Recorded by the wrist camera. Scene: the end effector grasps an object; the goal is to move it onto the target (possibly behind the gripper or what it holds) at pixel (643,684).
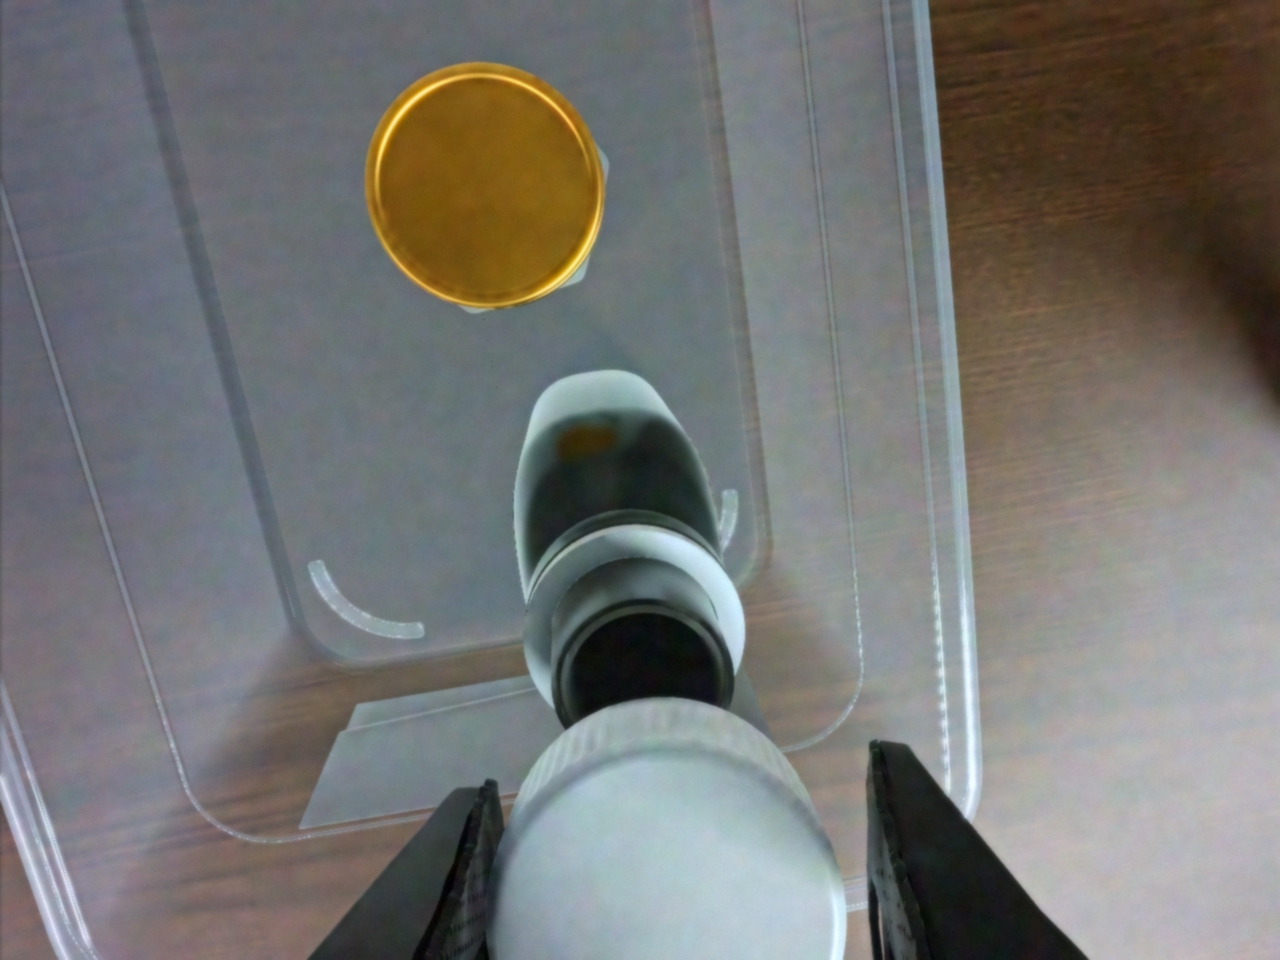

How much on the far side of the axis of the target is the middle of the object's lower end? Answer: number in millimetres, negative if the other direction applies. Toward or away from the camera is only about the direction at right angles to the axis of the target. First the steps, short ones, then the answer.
Leading end at (662, 852), target at (643, 684)
Gap along the axis ≈ 25.6 mm
Pushed straight on, it lands at (642, 729)
Its miss has a component of 44.6 px away from the camera
Scale that way ≈ 7.66 px/mm
Offset = 44.6 / 7.66 = 5.8 mm
Answer: 5.8

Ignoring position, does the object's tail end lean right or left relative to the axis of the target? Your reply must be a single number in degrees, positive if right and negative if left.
-2

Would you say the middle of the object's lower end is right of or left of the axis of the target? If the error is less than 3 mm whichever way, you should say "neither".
neither

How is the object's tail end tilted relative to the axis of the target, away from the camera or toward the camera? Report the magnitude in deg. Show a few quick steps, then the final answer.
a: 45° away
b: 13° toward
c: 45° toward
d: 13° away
If it were straight, the object would be seen about 33° from end-on
It's seen about 20° from end-on
Its tail end leans 33 - 20 = 13° toward the camera, so its leading end points away from the camera
Answer: b
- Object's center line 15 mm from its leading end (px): (665, 919)
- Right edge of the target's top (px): (734, 667)
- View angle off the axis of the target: 25°
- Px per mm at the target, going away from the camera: 7.7
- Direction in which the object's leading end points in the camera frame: [0.01, 0.01, 1.00]
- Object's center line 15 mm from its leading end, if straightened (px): (679, 958)
